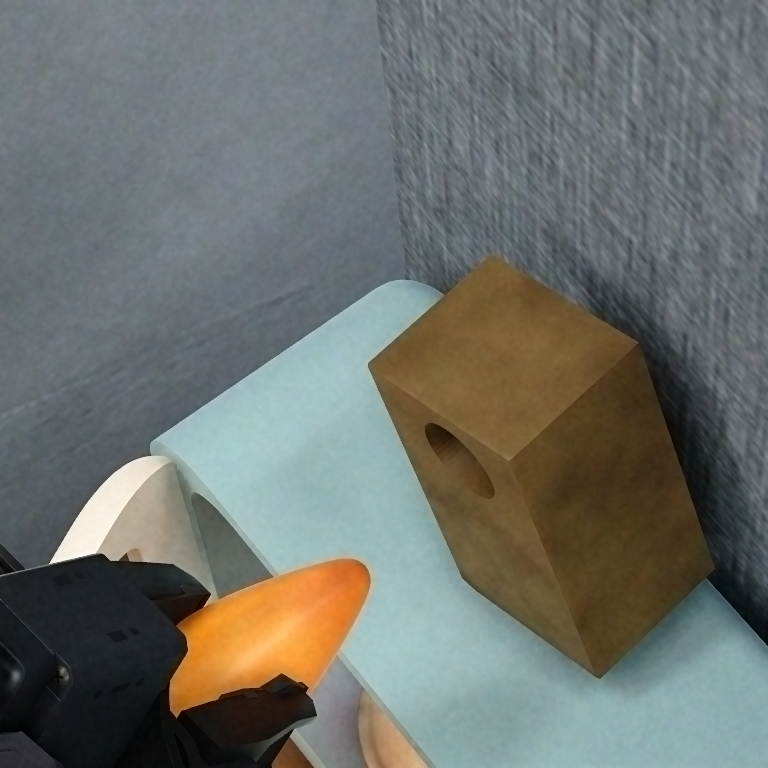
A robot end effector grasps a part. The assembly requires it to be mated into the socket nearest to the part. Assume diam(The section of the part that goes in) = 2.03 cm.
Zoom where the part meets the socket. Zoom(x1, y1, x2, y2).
zoom(90, 298, 560, 768)
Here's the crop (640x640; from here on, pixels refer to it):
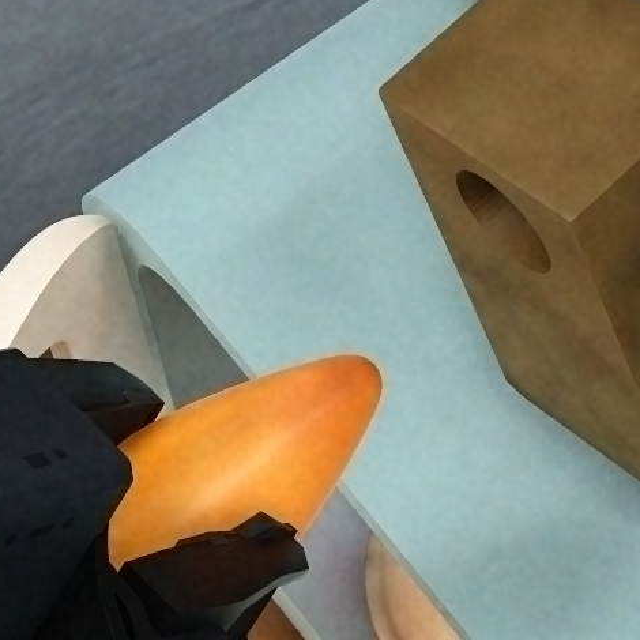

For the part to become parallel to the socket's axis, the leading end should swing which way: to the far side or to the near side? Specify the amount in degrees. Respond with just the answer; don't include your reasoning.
far side, 3°

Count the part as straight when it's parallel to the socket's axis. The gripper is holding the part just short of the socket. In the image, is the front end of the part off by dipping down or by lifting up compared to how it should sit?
down

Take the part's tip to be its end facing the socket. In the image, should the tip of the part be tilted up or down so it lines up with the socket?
up

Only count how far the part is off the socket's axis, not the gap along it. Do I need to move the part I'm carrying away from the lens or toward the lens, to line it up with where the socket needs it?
I need to move it toward the lens.

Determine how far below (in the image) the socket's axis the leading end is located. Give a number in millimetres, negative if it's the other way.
3
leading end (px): x=375, y=365
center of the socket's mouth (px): x=503, y=222
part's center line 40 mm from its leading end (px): x=179, y=525
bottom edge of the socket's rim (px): x=548, y=272
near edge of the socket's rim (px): x=517, y=208
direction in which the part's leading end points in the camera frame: [0.76, -0.61, 0.24]
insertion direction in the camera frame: [0.72, -0.64, 0.29]
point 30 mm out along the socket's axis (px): x=368, y=344
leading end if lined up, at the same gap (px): x=363, y=349
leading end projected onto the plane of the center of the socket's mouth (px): x=515, y=238
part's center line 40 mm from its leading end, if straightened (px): x=190, y=534
